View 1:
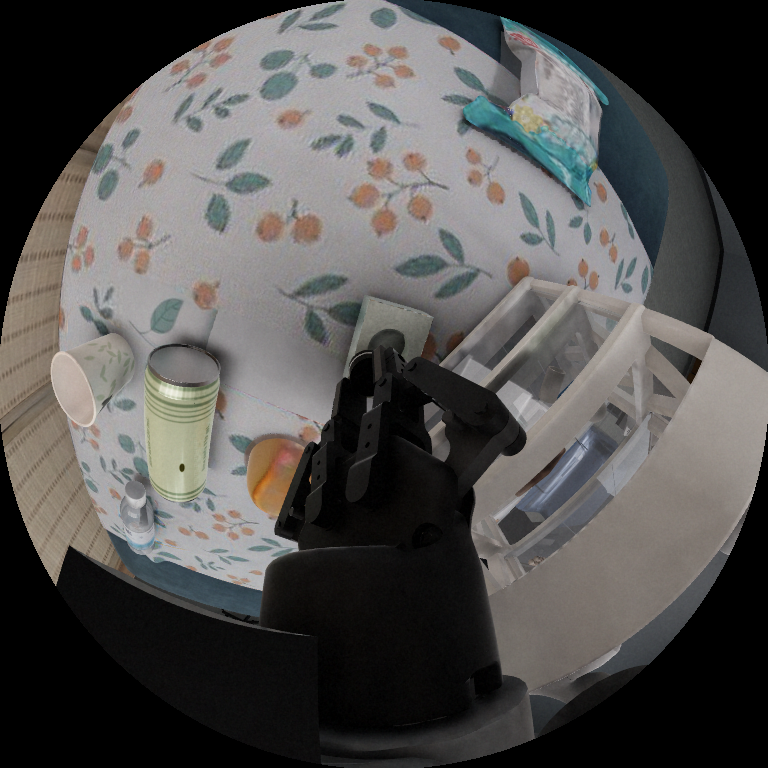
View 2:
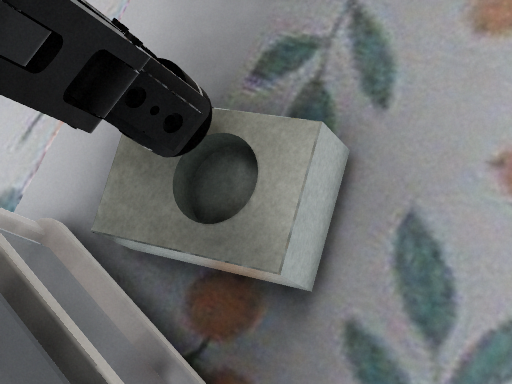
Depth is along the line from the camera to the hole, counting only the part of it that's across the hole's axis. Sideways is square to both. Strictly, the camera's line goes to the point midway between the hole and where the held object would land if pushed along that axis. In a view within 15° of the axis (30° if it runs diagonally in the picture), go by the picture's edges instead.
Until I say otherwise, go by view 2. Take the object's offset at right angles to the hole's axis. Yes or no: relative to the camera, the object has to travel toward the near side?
Yes
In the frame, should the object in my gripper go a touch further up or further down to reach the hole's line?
down
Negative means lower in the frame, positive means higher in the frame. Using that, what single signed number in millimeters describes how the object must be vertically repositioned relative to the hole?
-9 mm
